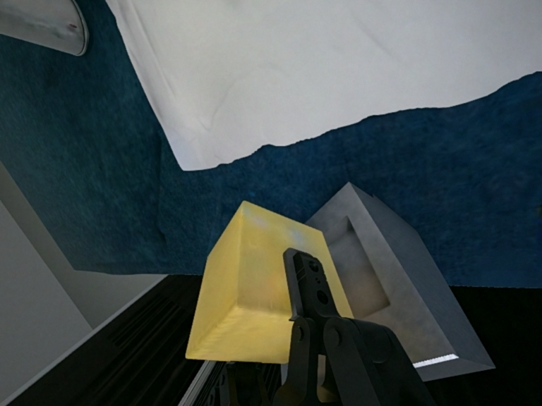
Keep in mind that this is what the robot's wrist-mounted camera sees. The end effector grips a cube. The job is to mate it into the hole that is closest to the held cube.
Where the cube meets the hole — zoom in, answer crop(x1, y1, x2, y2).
crop(170, 86, 490, 406)
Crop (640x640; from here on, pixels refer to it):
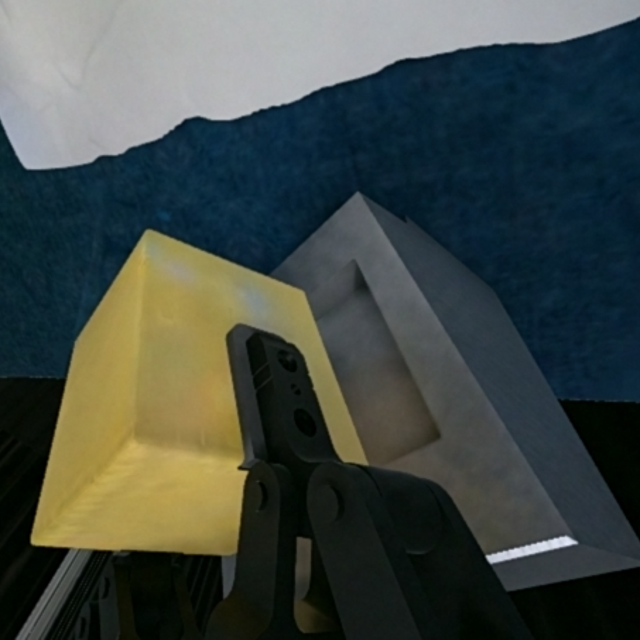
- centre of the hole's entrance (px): (314, 378)
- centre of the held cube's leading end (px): (270, 415)
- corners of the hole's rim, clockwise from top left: (247, 346), (354, 257), (444, 440), (268, 517)
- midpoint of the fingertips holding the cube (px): (196, 395)
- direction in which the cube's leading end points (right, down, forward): [0.85, 0.37, 0.37]
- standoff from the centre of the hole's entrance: 15.8 mm
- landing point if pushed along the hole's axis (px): (301, 425)
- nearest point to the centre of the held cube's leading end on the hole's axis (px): (285, 367)
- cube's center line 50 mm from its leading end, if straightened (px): (155, 377)
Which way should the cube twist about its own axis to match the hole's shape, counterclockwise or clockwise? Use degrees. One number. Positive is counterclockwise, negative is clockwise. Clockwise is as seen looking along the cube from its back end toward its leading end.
-2
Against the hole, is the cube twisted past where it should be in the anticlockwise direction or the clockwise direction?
anticlockwise
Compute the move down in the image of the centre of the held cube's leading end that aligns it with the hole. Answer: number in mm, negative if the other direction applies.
-18.4
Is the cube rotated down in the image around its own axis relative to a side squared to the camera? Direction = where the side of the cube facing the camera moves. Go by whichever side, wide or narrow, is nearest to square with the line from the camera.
no
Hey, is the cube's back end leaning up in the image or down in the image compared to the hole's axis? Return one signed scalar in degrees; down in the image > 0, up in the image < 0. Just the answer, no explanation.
4
